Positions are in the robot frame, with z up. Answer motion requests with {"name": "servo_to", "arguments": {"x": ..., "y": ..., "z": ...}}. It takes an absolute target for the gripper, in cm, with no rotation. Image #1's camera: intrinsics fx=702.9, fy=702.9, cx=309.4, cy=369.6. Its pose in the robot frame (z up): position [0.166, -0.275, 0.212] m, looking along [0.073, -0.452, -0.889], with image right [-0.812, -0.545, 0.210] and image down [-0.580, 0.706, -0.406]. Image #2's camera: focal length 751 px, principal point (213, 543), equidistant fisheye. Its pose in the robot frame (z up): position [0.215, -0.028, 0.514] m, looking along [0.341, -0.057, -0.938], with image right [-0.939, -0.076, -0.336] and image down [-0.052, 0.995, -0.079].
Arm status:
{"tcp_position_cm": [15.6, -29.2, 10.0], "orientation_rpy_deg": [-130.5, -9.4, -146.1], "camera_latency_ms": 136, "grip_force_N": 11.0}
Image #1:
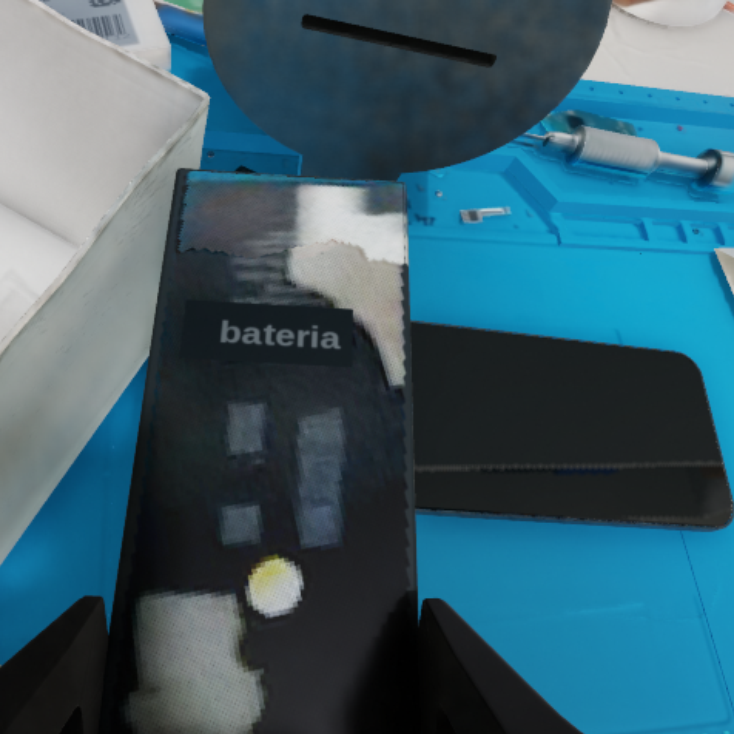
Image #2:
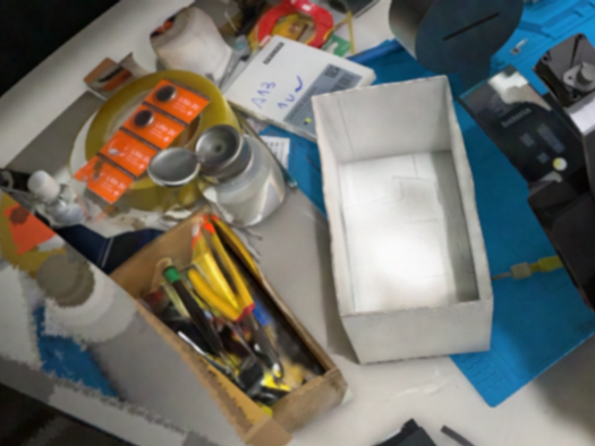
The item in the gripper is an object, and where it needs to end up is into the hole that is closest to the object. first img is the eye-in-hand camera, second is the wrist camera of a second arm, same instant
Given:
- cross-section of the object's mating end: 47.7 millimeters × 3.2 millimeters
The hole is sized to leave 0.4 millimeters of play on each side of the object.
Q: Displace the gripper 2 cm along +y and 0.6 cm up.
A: {"name": "servo_to", "arguments": {"x": 15.6, "y": -27.2, "z": 10.6}}
